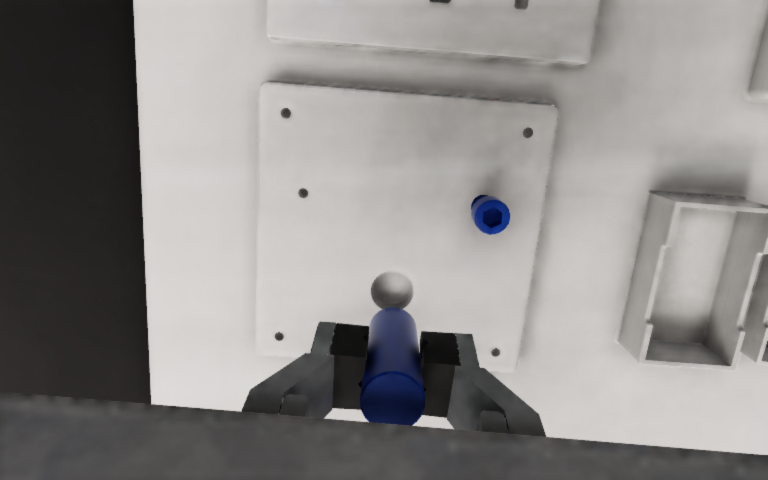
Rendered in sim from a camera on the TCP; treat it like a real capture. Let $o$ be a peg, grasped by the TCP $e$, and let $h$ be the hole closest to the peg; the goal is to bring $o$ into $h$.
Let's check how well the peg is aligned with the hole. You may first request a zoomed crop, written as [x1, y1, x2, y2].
[270, 220, 530, 480]
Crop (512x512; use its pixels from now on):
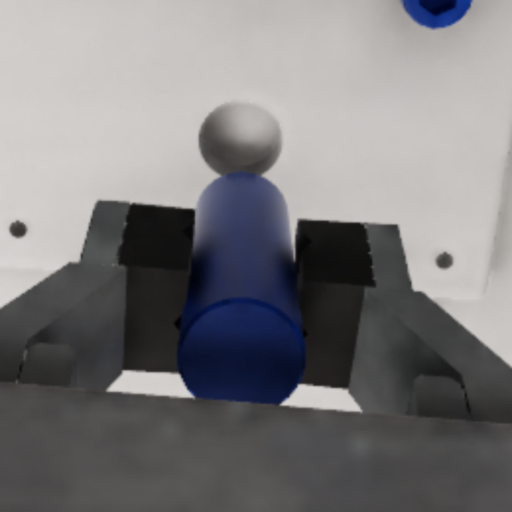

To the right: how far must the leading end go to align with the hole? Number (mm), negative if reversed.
0.3

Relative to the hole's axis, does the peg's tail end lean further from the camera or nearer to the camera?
nearer
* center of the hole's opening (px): (240, 140)
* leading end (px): (241, 215)
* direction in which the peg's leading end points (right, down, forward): [0.02, -0.19, 0.98]
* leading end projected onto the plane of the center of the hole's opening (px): (239, 141)
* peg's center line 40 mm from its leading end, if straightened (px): (245, 344)
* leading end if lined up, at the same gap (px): (243, 215)
